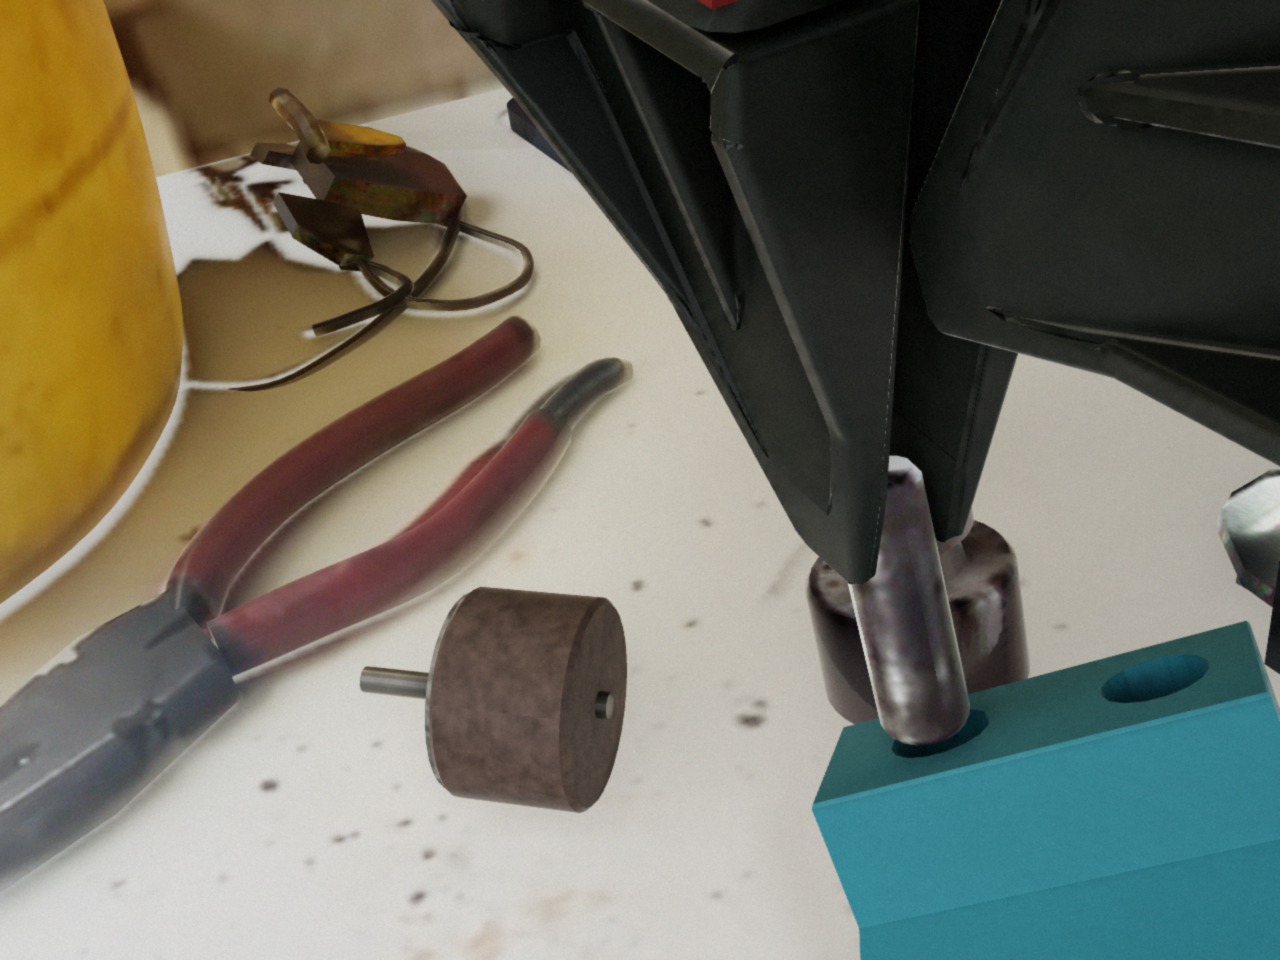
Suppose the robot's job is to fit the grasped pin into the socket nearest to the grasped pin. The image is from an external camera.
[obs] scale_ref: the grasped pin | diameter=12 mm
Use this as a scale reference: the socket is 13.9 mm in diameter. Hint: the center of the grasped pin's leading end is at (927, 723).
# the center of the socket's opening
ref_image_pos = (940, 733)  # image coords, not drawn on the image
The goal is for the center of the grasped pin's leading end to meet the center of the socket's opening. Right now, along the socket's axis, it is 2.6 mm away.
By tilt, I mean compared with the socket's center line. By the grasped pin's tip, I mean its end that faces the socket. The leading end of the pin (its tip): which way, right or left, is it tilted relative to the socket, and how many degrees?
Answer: Left, 7°

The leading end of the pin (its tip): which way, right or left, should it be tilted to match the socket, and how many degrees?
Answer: Right, 7°

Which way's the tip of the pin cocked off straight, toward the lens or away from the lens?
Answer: Away

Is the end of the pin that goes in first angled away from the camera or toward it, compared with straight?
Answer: away

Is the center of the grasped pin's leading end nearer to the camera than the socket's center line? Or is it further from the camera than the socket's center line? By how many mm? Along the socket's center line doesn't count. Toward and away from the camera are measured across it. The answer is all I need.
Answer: nearer, 2.1 mm

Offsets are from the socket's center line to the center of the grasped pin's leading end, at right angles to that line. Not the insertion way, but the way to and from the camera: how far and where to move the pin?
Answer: 2.1 mm farther from the camera

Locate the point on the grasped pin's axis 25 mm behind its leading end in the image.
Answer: (890, 560)

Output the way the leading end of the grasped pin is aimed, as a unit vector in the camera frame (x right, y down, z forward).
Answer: [0.25, 0.91, 0.34]

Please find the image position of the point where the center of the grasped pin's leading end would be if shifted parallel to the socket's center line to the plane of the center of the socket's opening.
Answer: (933, 741)

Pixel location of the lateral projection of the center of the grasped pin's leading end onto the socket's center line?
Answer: (933, 715)

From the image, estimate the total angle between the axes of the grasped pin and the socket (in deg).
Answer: 14°
